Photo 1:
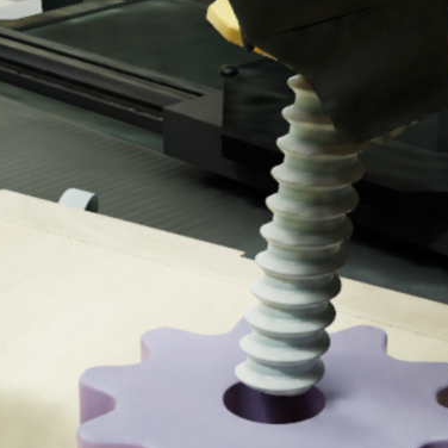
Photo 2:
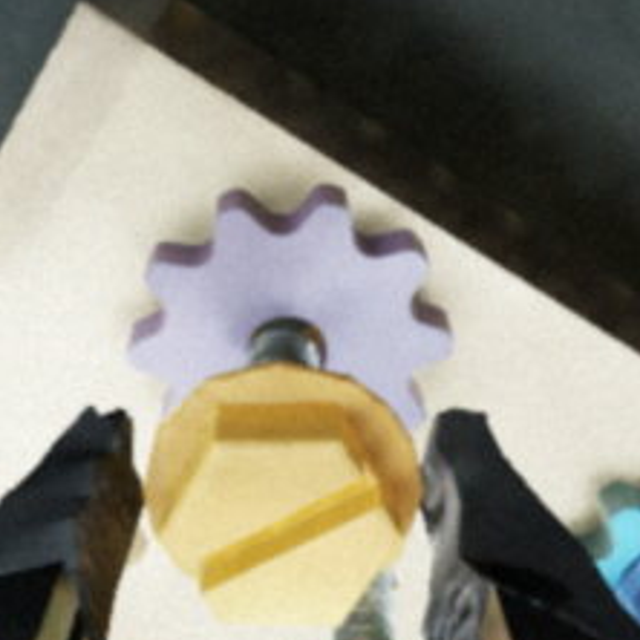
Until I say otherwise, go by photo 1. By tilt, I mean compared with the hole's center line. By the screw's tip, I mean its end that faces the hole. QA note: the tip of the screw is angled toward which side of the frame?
Left

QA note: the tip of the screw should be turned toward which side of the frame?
Right

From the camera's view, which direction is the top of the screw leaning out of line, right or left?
Right
